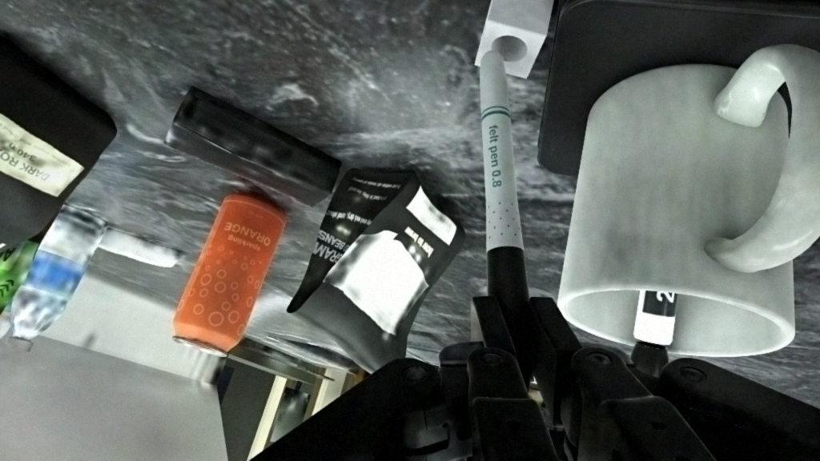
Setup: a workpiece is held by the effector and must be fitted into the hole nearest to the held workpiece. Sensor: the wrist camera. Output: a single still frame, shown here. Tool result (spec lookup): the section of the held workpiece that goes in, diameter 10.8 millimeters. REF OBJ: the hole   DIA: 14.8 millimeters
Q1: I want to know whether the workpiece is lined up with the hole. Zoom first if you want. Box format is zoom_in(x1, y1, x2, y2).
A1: zoom_in(430, 0, 570, 140)
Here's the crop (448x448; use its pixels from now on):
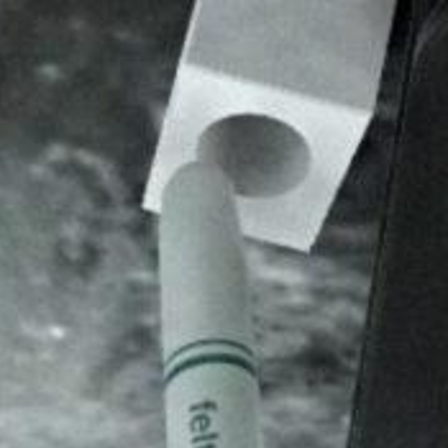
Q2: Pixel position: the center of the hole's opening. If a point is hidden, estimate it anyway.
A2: (253, 157)
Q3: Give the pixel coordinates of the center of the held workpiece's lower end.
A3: (196, 175)
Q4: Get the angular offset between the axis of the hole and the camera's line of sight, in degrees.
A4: 47.5
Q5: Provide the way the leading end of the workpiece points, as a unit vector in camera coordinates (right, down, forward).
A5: [0.01, -0.91, 0.42]
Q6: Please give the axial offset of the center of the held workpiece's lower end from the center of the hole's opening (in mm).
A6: 5.3
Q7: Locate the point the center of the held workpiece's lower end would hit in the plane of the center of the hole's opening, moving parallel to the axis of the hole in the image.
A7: (204, 143)
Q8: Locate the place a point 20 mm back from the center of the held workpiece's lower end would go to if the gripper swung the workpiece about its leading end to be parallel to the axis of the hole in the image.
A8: (164, 301)
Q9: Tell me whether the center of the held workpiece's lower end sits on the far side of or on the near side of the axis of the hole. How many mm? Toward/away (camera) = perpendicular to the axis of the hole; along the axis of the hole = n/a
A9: 0.6 mm to the near side
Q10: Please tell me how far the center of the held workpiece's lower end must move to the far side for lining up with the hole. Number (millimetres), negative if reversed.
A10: 0.6
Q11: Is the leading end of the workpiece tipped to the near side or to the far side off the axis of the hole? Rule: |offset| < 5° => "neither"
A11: neither
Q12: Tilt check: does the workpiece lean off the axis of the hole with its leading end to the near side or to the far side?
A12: Far side
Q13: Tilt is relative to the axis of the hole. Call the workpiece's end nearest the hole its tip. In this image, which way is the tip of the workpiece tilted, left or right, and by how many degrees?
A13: Left, 14.0 degrees
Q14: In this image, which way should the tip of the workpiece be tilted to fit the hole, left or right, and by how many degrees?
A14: Right, 14.0 degrees
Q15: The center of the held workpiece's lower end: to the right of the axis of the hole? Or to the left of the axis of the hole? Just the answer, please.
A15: Left
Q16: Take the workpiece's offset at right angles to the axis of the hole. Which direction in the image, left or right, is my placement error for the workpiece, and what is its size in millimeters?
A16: Left, 6.5 mm
